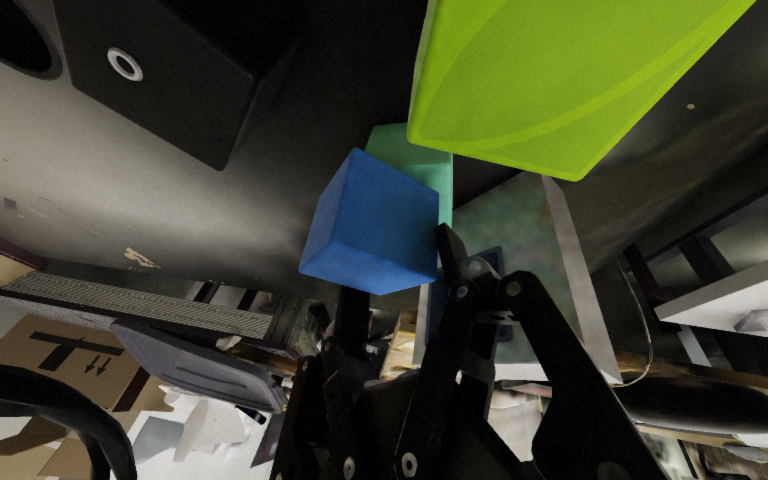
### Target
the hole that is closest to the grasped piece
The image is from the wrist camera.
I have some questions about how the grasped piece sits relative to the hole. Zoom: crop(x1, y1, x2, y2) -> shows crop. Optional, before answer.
crop(270, 100, 580, 410)
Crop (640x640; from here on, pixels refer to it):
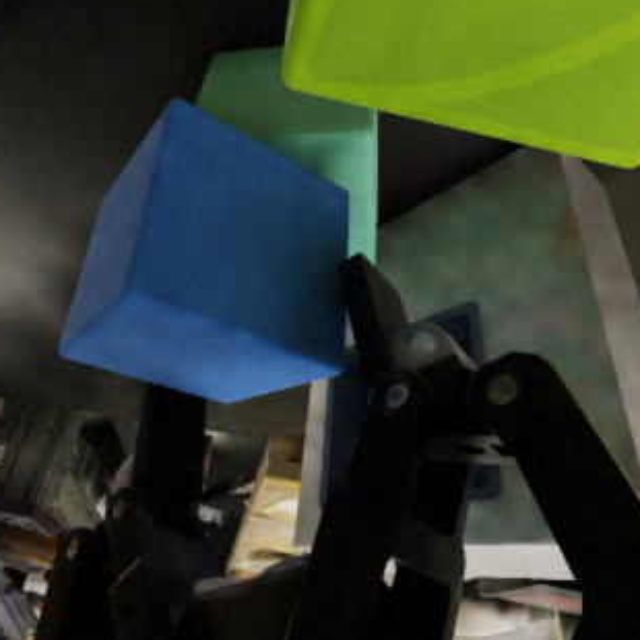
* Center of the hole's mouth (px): (395, 408)
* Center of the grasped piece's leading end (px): (286, 305)
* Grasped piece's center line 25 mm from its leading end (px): (216, 277)
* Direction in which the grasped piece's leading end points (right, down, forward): [0.85, 0.33, 0.41]
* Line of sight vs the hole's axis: 45 deg
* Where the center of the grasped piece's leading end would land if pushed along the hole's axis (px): (410, 381)
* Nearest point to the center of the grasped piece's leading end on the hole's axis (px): (268, 335)
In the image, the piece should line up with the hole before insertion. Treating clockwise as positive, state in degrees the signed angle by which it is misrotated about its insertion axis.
+6°
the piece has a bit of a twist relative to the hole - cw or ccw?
cw
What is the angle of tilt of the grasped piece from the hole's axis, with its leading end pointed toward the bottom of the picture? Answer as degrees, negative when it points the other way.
-9
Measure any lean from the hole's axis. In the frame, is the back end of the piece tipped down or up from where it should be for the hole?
down
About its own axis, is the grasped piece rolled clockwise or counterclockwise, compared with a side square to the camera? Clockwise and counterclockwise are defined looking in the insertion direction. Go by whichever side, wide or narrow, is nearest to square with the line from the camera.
Counterclockwise
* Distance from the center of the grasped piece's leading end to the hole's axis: 10.9 mm
